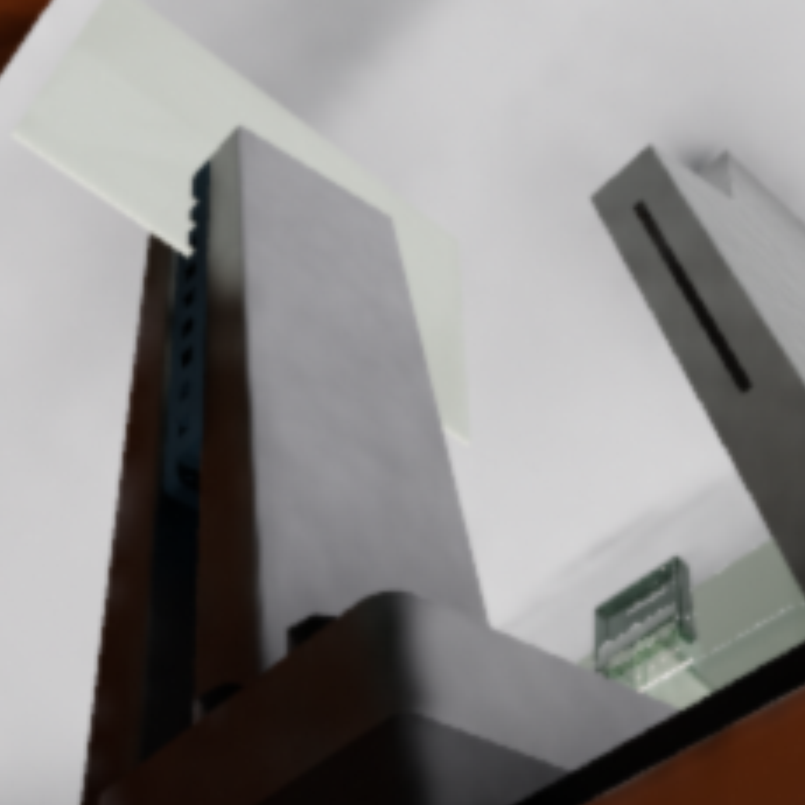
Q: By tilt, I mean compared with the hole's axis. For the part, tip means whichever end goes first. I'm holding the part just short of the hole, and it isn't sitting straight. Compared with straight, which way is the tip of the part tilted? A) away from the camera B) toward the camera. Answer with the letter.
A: B
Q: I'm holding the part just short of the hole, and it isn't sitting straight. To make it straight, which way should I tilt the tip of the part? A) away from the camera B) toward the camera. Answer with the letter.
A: A
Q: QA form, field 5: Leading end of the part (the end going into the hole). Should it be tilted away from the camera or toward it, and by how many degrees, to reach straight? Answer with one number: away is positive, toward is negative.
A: 14°
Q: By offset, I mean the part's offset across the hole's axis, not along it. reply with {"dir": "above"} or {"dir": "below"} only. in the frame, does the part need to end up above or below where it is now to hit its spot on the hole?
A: {"dir": "above"}
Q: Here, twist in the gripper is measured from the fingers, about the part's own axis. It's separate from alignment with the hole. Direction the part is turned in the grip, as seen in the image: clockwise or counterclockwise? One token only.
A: clockwise
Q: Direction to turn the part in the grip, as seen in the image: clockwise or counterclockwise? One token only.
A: counterclockwise
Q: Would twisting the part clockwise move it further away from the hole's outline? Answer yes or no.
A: Yes
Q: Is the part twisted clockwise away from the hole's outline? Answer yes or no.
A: Yes
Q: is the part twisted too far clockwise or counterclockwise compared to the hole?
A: clockwise
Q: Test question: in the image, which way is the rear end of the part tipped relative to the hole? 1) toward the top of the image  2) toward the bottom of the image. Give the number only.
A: 1
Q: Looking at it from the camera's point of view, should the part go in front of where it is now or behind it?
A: behind
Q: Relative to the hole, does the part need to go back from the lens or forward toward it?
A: Back from the lens, 7.7 mm.
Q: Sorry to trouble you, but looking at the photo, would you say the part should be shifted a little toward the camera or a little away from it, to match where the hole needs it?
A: away
